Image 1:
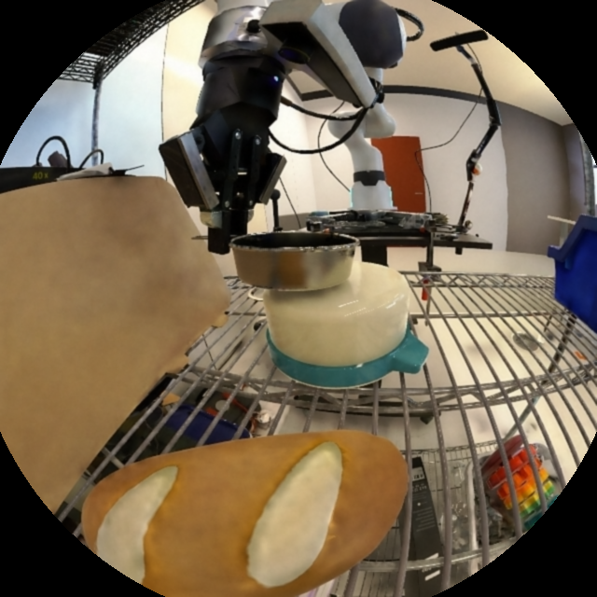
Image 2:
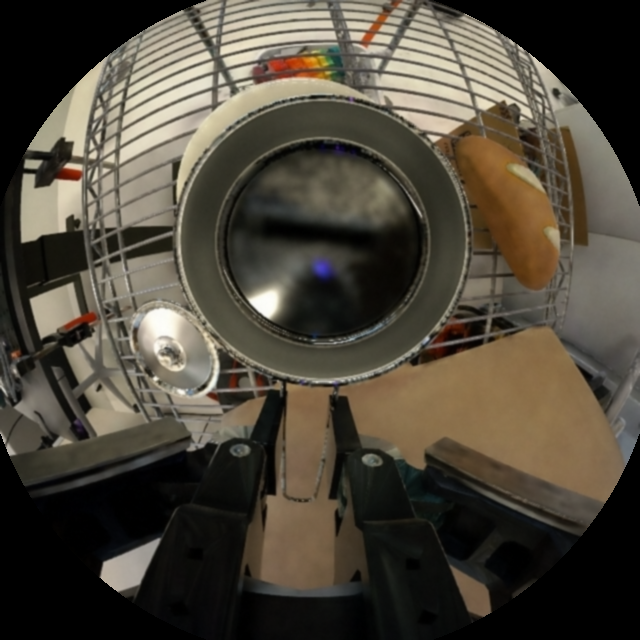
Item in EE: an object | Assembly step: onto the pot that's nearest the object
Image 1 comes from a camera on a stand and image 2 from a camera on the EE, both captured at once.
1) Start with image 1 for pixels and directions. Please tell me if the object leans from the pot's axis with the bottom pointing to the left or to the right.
Left

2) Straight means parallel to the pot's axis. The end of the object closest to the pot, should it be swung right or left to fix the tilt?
It should be swung right.

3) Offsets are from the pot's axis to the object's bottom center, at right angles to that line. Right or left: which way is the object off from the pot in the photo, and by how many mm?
Left, 32 mm

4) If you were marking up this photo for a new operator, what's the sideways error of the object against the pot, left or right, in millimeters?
Left, 32 mm
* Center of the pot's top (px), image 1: (335, 277)
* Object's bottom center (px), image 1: (294, 272)
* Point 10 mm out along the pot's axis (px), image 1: (334, 265)
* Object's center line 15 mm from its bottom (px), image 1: (293, 253)
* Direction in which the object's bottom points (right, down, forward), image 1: [0.00, 0.92, 0.39]
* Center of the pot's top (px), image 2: (294, 172)
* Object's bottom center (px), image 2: (323, 238)
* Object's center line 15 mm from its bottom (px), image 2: (324, 233)
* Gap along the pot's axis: 7 mm
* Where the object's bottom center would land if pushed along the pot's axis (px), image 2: (322, 238)
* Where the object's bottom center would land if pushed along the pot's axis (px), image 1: (295, 281)

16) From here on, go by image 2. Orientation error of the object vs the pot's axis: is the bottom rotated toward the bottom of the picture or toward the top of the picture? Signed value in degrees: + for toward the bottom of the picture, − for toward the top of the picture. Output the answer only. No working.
6

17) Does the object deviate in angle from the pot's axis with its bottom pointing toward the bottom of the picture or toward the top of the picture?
Down

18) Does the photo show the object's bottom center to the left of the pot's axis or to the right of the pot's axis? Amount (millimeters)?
12 mm right

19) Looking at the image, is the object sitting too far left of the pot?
No
